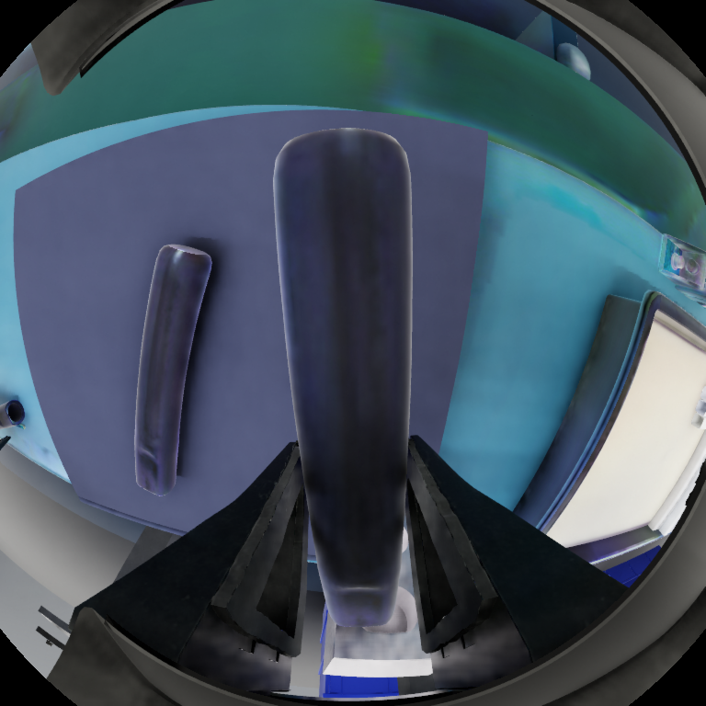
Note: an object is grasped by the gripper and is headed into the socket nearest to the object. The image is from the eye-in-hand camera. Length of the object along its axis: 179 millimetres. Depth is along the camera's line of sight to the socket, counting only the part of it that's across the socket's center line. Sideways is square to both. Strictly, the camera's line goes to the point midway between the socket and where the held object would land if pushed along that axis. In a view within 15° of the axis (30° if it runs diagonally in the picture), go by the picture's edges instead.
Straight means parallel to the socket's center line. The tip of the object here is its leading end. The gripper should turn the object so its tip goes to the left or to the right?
So the tip goes to the left.
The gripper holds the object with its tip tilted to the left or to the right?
The tip is tilted to the right.
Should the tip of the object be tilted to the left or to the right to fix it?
The tip should be tilted to the left.
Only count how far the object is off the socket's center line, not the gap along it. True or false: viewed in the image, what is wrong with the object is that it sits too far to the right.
False
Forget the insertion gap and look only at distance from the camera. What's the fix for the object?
Move it away from the camera.
